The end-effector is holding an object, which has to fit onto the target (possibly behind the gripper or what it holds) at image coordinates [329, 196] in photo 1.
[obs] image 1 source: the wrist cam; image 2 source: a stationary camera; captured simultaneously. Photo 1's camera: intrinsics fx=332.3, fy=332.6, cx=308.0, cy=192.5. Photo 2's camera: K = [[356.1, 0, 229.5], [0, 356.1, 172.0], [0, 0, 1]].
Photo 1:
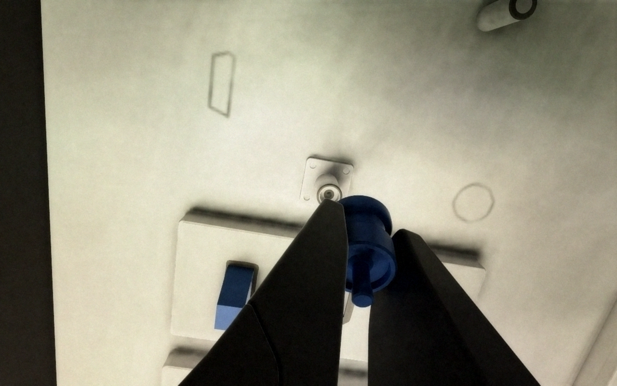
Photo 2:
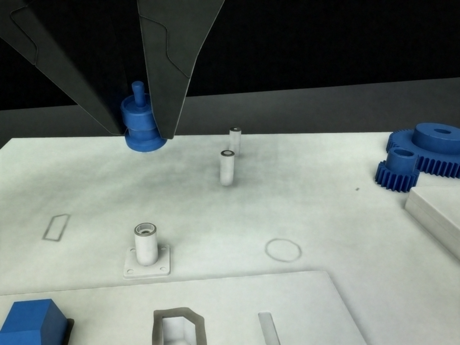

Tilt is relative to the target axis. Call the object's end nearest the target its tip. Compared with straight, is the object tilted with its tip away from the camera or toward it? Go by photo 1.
It's tilted with its tip toward the camera.
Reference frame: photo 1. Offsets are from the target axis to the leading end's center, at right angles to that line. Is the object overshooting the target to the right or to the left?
right
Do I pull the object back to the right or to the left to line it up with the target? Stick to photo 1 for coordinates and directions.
left
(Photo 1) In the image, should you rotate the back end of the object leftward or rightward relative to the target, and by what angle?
Rightward, 11°
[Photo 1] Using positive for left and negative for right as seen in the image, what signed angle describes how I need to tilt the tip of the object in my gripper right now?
11°
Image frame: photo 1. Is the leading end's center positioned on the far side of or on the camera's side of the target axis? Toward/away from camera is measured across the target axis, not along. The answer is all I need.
camera's side
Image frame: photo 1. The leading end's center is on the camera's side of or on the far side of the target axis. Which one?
camera's side
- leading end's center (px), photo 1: x=357, y=221
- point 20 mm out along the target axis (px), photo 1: x=335, y=218
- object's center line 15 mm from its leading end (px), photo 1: x=360, y=270
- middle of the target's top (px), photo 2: x=145, y=228
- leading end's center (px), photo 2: x=147, y=139
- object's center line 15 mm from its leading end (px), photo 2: x=140, y=103
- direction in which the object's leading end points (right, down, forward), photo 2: [-0.02, 0.73, 0.68]
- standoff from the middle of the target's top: 34.4 mm
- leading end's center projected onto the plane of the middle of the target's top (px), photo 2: x=152, y=220
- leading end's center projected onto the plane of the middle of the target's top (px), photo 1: x=340, y=182
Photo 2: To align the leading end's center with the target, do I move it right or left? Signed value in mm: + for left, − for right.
+3.1
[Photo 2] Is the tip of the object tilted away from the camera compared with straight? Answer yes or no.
yes
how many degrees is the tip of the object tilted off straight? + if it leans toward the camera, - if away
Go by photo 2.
-15°
